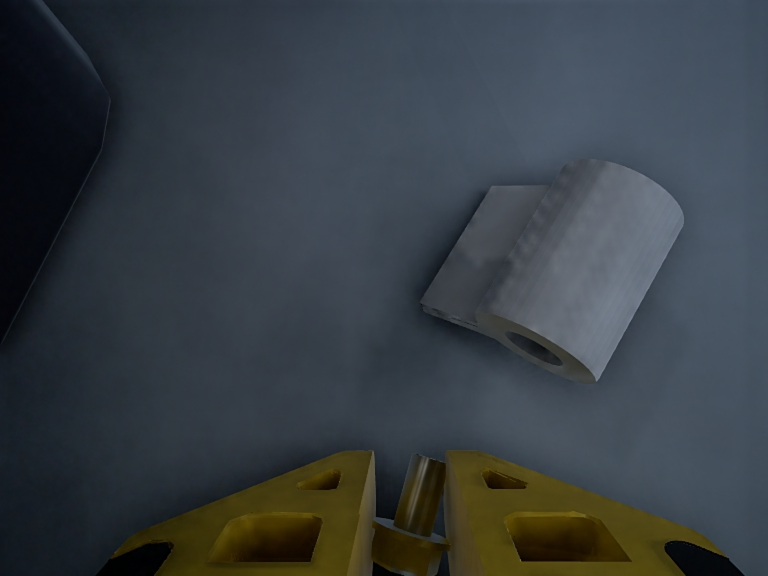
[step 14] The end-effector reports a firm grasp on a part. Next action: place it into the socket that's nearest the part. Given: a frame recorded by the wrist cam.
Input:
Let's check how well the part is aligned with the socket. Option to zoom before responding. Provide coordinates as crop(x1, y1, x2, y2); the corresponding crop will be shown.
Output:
crop(270, 196, 650, 576)
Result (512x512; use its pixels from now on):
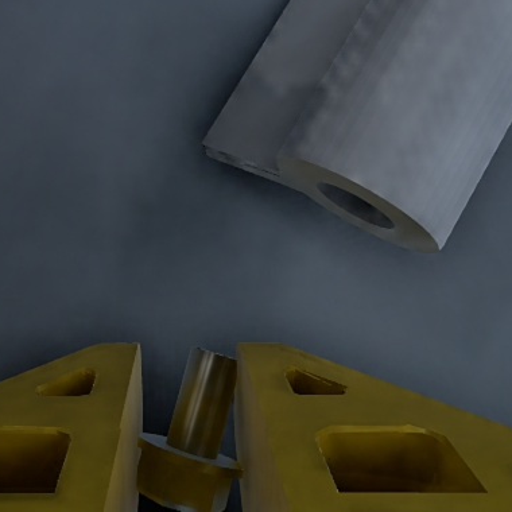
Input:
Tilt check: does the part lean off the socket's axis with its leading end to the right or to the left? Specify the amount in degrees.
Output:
16° left
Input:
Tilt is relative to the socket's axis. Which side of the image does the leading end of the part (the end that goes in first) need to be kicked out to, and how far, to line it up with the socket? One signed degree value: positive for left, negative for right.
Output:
-16°
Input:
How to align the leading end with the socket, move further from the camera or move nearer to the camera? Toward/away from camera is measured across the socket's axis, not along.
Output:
Nearer
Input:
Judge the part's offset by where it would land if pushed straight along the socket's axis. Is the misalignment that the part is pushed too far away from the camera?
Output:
Yes
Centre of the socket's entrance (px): [354, 205]
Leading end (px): [216, 353]
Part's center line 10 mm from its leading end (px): [193, 441]
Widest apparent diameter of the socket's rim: 89 px
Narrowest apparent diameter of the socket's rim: 18 px
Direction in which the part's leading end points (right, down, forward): [0.28, -0.93, 0.22]
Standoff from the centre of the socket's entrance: 21.7 mm
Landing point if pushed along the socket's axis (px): [309, 195]
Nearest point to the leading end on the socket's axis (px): [254, 379]
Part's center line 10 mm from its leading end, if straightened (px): [171, 430]
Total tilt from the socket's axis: 16°
